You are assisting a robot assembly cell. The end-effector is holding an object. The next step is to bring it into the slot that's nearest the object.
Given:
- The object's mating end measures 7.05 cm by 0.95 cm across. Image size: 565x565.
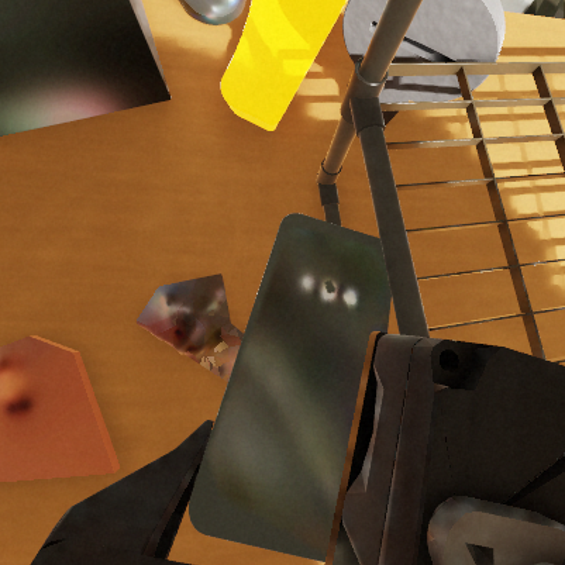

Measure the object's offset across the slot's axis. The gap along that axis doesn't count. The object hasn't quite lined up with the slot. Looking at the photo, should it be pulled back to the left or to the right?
It should be pulled back to the left.
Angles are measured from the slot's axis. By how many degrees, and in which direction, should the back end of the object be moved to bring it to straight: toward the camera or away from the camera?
16°, away from the camera
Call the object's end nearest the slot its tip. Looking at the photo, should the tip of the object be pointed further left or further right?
It should be pointed further right.
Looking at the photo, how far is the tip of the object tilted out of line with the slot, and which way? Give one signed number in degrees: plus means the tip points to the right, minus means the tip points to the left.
-9°
